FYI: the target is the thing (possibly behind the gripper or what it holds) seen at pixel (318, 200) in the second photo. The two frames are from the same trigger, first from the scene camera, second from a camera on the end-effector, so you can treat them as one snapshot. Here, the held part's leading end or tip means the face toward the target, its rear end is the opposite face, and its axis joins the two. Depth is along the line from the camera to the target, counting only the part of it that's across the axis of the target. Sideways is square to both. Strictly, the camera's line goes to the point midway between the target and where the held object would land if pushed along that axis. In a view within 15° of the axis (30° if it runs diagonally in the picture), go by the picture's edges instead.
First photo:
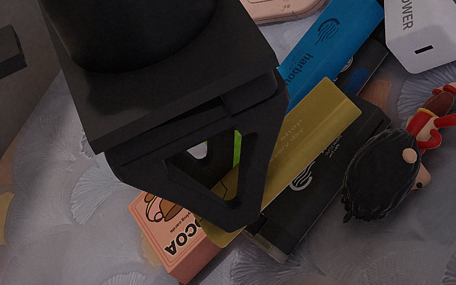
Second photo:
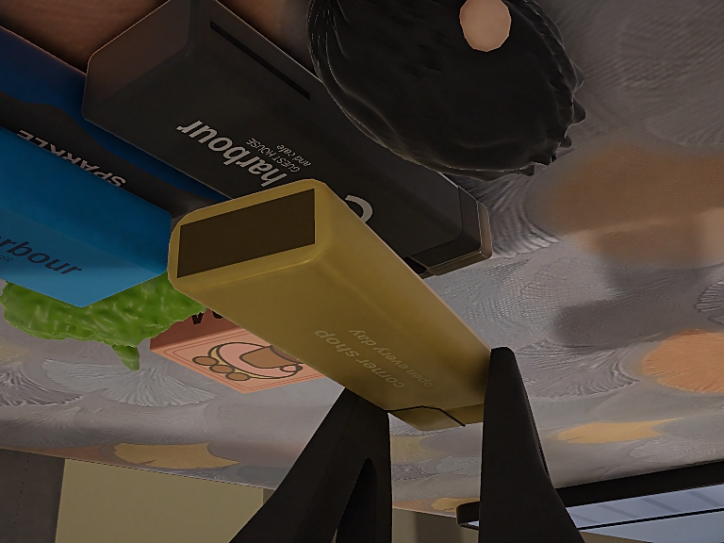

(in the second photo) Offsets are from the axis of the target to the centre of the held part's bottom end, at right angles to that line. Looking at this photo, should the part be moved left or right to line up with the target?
It should be moved left.

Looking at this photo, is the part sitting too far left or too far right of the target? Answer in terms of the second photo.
It's sitting too far right.

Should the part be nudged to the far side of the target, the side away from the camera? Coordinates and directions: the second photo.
No

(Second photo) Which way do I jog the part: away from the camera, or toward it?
toward

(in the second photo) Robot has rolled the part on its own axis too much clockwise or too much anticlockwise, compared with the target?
clockwise

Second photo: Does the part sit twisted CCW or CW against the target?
It sits twisted 12.3° CW.
